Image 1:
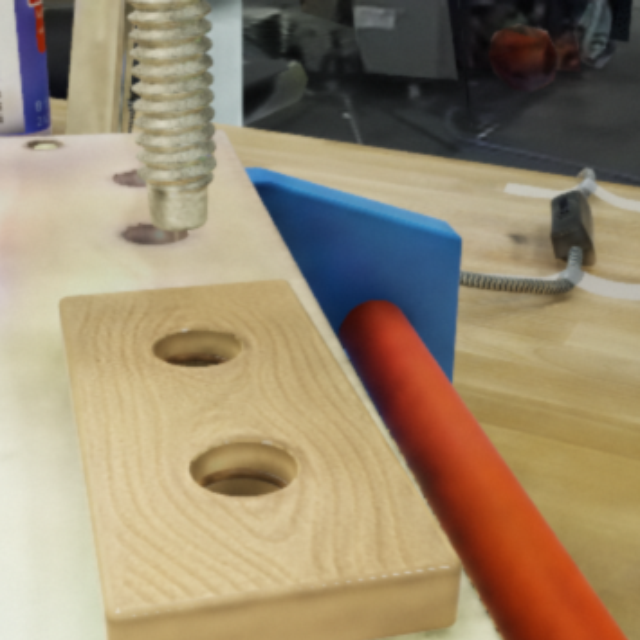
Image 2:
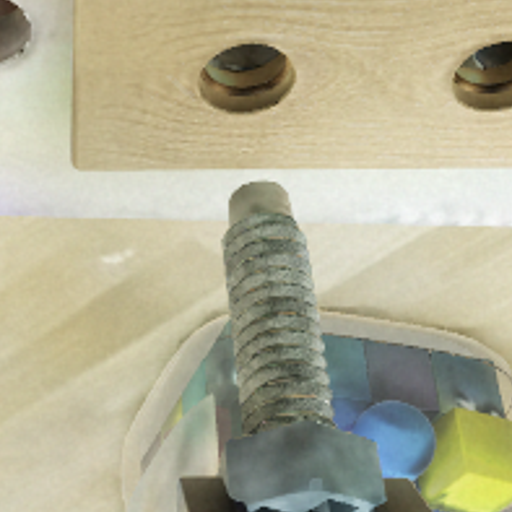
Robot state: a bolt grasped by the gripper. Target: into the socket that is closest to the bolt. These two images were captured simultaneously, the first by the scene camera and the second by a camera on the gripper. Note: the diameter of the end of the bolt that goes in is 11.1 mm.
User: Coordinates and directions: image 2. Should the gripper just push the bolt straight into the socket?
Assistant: No. Shift the bolt 2.3 mm closer to the camera. Then push it straight in.

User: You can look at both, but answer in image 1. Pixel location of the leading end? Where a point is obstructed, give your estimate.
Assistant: (179, 223)

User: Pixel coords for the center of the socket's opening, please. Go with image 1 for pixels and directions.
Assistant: (197, 346)

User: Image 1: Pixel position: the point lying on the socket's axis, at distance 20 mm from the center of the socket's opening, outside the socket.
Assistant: (194, 224)

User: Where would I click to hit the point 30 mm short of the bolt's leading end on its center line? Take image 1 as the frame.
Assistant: (169, 16)

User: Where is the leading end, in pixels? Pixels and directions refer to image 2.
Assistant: (257, 197)

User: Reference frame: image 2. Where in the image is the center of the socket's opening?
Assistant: (246, 80)

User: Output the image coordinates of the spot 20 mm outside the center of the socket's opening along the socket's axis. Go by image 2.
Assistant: (258, 184)

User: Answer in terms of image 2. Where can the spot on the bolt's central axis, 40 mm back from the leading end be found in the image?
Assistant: (290, 449)

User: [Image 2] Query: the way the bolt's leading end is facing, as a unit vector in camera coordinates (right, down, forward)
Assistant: [0.00, -0.84, 0.55]

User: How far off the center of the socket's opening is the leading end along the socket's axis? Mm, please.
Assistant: 20.5 mm

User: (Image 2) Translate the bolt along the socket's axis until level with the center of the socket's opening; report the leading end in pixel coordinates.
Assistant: (246, 91)

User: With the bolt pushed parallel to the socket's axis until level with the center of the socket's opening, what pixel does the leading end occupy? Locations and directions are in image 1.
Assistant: (183, 348)
